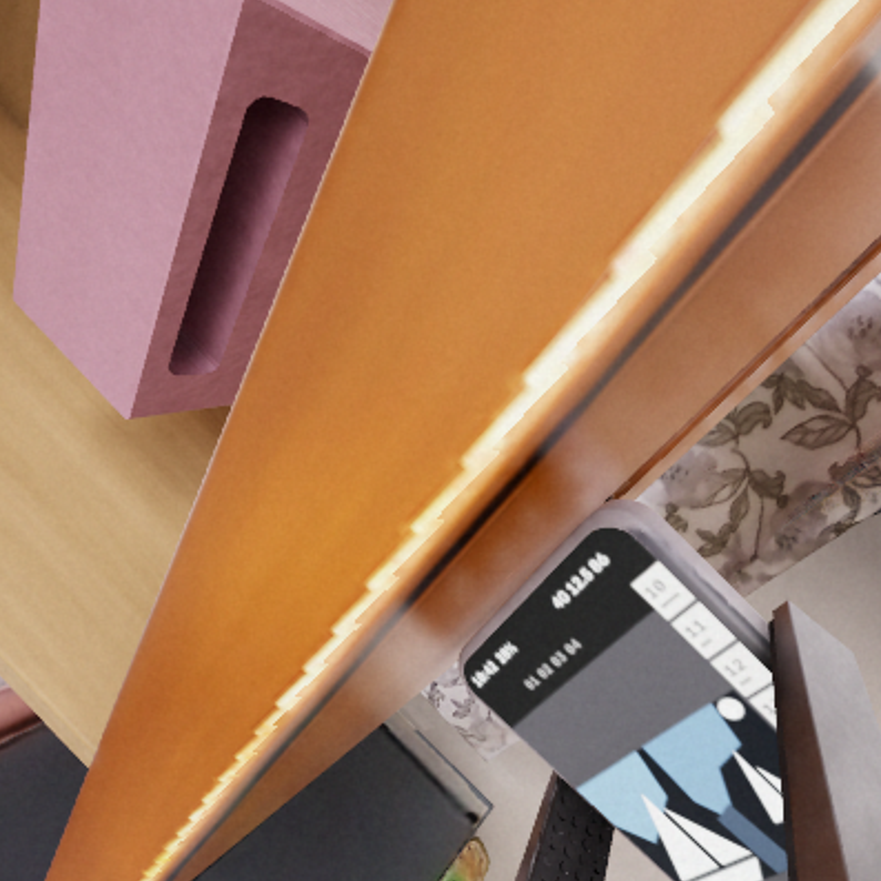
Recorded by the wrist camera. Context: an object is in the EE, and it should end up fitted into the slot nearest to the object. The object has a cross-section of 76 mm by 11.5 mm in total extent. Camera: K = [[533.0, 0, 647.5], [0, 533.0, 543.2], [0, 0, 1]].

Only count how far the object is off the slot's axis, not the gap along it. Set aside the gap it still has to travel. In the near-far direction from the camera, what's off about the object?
It's too near the camera.
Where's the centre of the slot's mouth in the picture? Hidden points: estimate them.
[231, 259]
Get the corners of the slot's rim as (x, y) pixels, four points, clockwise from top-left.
[252, 89], [313, 112], [216, 372], [164, 377]
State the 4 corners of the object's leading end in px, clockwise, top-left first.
[591, 507], [609, 492], [473, 638], [450, 659]
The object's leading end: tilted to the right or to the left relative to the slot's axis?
left
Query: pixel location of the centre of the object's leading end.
[523, 583]
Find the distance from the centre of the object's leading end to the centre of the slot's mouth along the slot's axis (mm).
103.7 mm
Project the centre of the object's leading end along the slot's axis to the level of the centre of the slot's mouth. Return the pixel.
[223, 253]
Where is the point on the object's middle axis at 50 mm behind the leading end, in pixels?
[666, 722]
